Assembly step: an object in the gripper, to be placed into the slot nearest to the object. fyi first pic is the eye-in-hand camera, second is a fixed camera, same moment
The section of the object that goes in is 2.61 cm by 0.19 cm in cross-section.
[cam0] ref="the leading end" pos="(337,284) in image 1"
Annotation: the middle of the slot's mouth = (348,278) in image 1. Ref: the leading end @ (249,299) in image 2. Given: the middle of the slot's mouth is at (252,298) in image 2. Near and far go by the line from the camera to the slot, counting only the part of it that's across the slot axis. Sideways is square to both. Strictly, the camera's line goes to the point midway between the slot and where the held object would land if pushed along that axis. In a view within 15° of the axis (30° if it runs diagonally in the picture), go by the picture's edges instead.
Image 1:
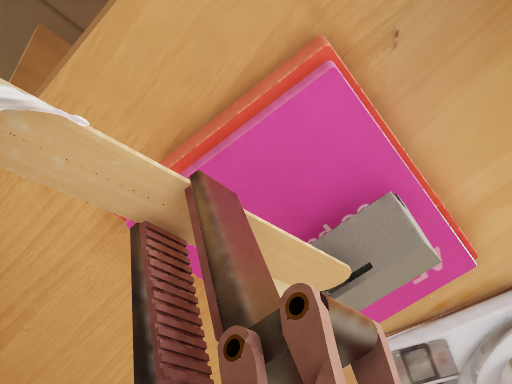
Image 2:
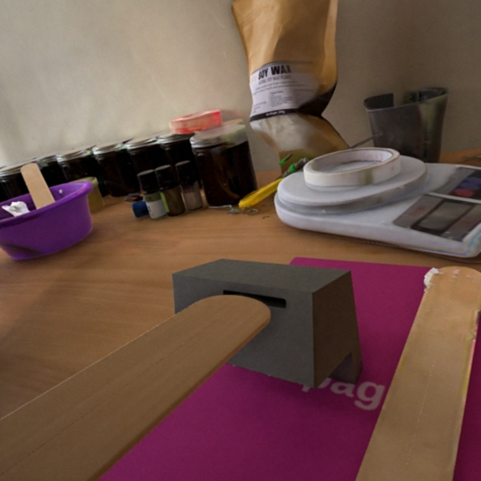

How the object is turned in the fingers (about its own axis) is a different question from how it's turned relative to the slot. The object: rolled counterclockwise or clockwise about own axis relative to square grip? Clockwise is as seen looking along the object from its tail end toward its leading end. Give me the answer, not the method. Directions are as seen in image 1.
clockwise
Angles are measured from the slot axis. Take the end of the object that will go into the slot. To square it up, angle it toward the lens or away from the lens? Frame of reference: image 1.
Away from the lens
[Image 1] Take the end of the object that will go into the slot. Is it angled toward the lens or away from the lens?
Toward the lens
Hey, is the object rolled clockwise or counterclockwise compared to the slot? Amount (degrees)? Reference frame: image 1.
7° clockwise
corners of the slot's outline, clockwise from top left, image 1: (324,289), (370,261), (373,267), (327,295)
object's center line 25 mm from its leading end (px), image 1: (311,271)
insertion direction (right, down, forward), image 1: [0.51, 0.36, 0.78]
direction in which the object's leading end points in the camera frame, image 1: [0.60, 0.36, 0.72]
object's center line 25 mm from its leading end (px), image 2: (207,328)
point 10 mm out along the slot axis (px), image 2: (237,306)
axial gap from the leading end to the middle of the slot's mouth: 9 mm
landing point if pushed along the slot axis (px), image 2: (262,293)
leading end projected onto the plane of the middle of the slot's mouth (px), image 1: (344,287)
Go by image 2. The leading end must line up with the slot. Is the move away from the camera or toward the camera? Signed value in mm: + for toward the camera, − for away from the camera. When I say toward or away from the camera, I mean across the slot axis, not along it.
-5
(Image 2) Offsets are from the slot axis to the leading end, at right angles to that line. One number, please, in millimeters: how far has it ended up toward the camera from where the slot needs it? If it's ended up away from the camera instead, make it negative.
+5 mm
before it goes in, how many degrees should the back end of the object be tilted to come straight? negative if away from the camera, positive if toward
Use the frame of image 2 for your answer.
-2°
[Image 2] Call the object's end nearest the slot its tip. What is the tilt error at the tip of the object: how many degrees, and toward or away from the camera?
2° away from the camera
